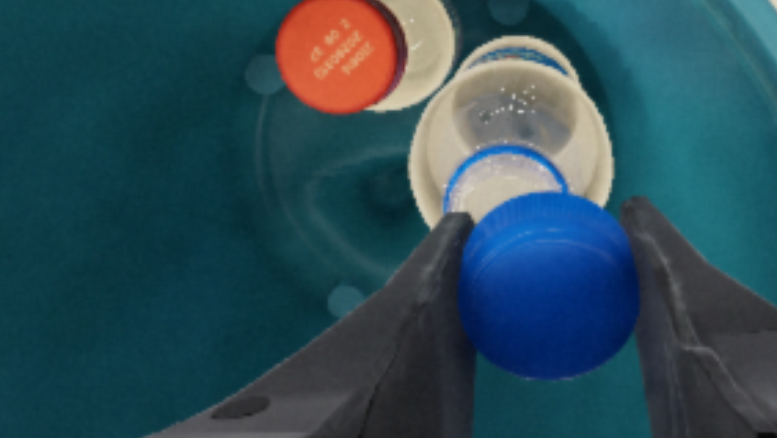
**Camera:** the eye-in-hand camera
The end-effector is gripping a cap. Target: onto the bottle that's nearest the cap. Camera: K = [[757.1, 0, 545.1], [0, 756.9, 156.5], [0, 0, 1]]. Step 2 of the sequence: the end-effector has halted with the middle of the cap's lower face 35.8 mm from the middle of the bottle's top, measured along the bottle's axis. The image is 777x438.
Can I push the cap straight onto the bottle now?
No. Swing the cap's back end 8° towards the camera, pivoting on its leading end. Shift the cap 8 mm left and 2 mm away from the camera. Then push it straight on.
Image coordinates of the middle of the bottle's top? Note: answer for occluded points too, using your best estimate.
(505, 223)
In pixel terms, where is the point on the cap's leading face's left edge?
(461, 269)
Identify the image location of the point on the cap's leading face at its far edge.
(546, 344)
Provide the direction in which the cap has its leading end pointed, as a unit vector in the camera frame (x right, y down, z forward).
[-0.02, -0.34, 0.94]
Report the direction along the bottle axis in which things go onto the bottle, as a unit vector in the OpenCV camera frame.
[-0.02, -0.20, 0.98]
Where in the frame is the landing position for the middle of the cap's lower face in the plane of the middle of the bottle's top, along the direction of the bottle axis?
(543, 214)
